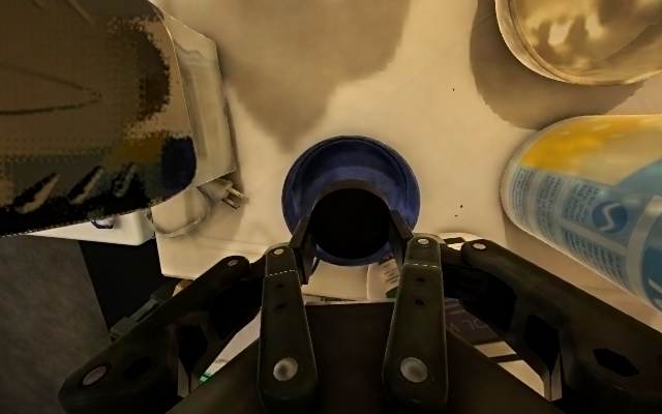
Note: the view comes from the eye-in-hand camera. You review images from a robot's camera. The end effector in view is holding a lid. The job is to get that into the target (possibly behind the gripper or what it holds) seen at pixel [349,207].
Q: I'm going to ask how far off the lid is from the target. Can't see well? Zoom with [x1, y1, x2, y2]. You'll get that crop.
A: [260, 70, 490, 300]
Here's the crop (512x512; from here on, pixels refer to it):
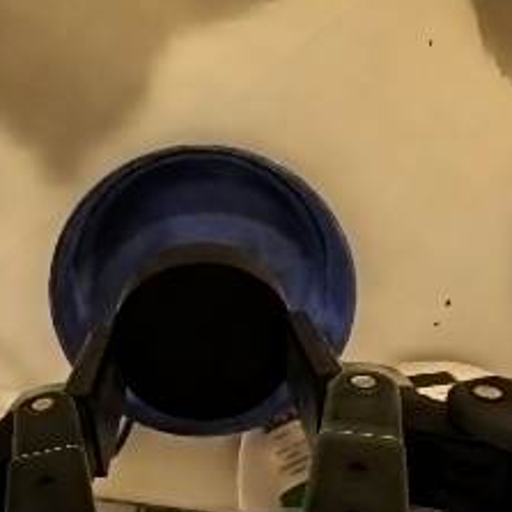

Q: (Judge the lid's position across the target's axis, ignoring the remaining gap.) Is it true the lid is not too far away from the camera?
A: Yes

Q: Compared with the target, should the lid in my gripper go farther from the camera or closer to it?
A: It should go farther from the camera.

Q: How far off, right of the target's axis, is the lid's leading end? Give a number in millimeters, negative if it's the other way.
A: 1.1

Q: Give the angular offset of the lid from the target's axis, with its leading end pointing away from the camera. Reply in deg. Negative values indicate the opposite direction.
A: -8
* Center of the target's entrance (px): [198, 305]
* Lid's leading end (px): [201, 321]
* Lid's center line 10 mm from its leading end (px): [202, 339]
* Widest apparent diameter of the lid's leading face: 170 px
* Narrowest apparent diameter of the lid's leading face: 149 px
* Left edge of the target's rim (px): [52, 304]
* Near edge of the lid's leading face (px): [202, 241]
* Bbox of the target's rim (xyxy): [53, 149, 350, 433]
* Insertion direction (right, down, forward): [0.08, -0.33, 0.94]
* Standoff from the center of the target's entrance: 30.0 mm
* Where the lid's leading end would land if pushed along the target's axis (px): [201, 290]
